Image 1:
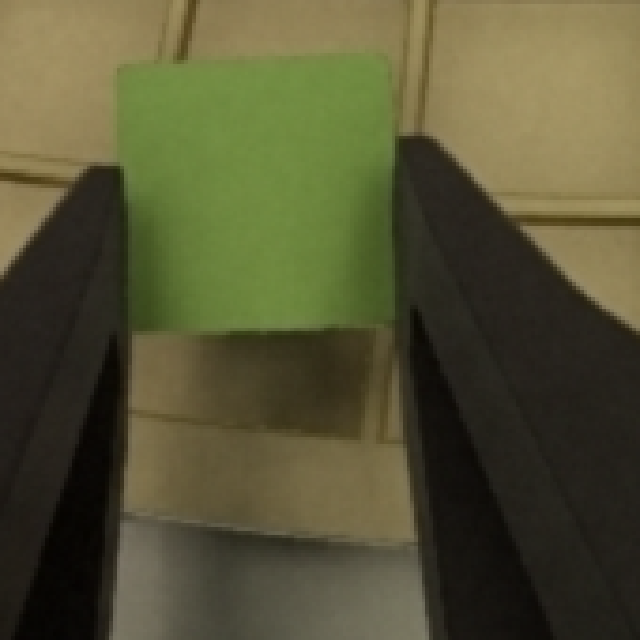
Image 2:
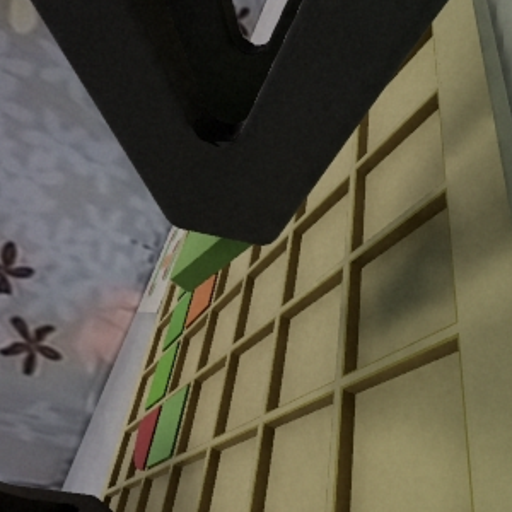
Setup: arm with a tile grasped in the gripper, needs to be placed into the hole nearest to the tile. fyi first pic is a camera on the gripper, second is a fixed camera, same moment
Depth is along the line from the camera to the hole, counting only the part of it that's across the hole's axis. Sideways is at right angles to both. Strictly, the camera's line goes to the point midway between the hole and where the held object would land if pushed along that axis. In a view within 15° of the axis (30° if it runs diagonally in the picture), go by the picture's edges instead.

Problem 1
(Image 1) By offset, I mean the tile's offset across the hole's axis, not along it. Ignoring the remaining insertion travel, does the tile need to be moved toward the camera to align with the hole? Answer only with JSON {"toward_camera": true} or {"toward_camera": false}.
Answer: {"toward_camera": true}
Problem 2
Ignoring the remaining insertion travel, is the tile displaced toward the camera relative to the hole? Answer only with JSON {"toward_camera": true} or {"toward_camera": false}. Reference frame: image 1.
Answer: {"toward_camera": false}
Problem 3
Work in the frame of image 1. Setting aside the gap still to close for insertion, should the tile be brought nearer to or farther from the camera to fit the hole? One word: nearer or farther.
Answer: nearer
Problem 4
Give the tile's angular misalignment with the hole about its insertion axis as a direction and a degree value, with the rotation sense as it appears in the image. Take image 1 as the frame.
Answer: anticlockwise 9 deg
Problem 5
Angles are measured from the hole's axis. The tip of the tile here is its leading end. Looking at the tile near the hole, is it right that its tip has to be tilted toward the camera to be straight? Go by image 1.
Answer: Yes
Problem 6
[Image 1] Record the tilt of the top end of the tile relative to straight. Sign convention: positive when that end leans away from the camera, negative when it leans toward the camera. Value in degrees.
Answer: -13°
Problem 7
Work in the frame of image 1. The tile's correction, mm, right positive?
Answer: -6.6 mm
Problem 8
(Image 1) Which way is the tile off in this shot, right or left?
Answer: It's off to the right.
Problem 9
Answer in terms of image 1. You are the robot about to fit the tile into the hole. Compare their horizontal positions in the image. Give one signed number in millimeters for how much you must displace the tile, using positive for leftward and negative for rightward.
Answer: +6.6 mm
